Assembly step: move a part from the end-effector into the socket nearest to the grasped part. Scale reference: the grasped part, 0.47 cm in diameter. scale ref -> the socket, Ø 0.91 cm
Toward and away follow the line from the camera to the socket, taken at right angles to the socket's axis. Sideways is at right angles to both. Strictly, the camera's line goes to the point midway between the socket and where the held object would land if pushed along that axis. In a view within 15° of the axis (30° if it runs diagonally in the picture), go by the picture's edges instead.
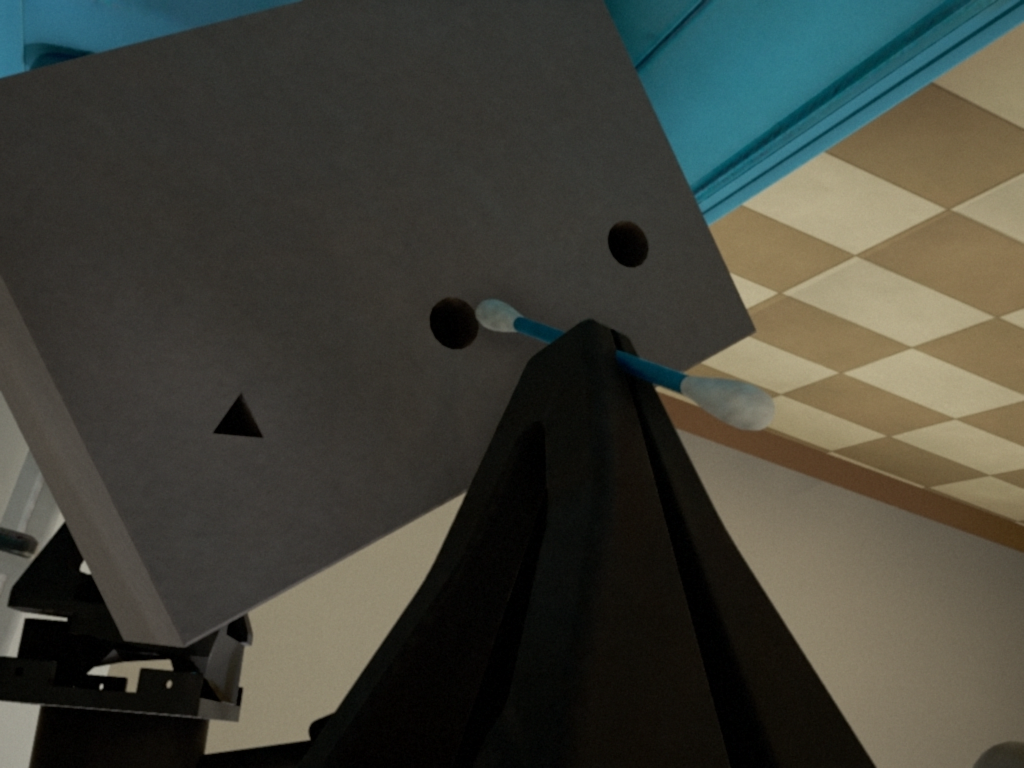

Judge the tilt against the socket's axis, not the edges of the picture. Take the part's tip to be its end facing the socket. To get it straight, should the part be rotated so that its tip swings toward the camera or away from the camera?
Toward the camera

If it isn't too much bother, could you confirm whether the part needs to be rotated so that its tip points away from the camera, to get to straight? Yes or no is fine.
No

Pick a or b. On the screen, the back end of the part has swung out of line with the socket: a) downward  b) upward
a

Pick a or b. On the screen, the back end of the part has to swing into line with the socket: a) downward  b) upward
b

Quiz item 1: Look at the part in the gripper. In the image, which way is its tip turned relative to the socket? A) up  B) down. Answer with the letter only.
A
